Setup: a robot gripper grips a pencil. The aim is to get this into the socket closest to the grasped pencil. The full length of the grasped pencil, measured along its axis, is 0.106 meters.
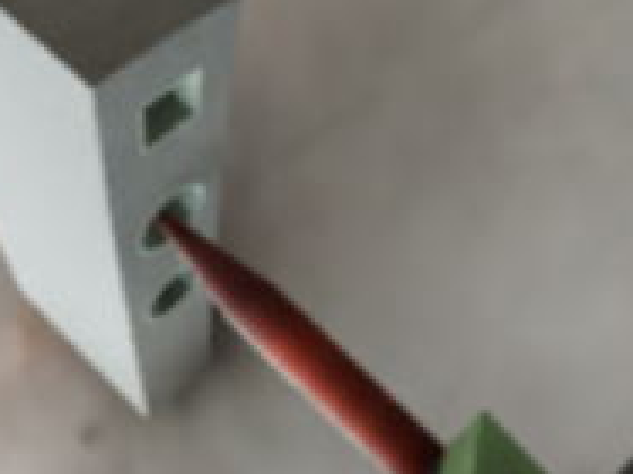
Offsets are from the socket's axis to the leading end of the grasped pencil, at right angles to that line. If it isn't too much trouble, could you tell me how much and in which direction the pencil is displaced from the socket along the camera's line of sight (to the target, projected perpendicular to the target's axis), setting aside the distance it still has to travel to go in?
5 mm toward the camera
